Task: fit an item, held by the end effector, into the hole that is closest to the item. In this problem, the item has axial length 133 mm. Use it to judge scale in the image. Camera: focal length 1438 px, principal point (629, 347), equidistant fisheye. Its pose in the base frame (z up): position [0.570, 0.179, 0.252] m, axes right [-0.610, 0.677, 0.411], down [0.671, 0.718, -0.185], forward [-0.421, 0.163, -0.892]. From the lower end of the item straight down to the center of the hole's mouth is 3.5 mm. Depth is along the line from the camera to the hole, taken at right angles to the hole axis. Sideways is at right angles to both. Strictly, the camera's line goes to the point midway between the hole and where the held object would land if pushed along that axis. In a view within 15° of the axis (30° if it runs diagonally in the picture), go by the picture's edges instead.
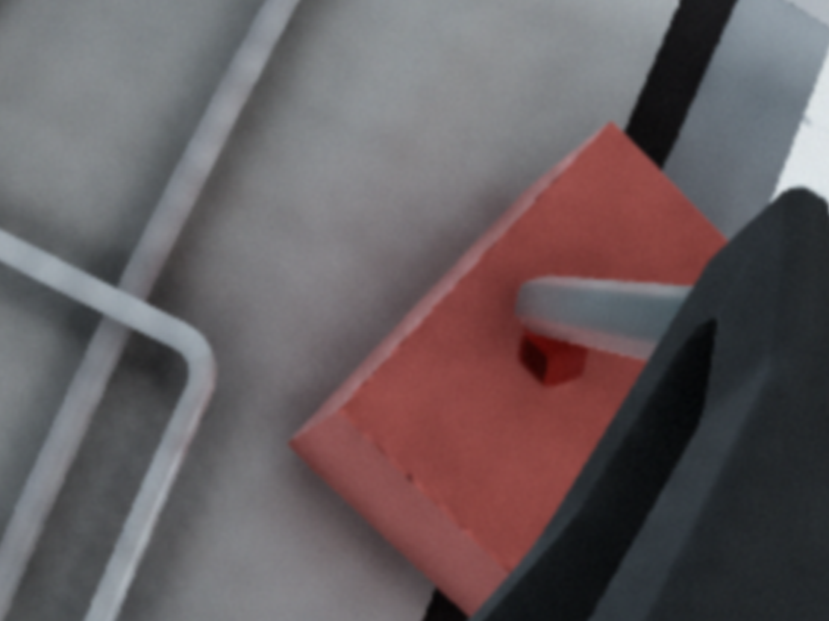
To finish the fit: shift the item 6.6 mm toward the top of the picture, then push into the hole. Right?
No. That move goes the wrong way. Tilt the item's tail end 10 degrees toward the top of the picture and 13 degrees further from the camera, pivoting on its leading end. Move the item 6.6 mm toward the bottom of the picture. Then push it straight in.

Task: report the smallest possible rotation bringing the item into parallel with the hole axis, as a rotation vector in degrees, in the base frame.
[6, -15, 0]

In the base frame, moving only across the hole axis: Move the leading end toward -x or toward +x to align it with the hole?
+x

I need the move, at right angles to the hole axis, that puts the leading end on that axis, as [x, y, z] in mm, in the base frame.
[1.9, 6.3, 0.0]

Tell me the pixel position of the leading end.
(541, 305)

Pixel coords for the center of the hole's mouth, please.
(554, 348)

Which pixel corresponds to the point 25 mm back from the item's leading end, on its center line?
(589, 312)

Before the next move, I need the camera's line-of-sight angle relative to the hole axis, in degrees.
24 degrees

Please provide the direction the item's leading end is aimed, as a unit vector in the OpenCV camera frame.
[-0.31, -0.07, 0.95]

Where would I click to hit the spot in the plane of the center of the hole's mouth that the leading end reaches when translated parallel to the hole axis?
(533, 310)

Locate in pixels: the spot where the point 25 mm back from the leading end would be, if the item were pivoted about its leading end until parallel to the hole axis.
(609, 264)
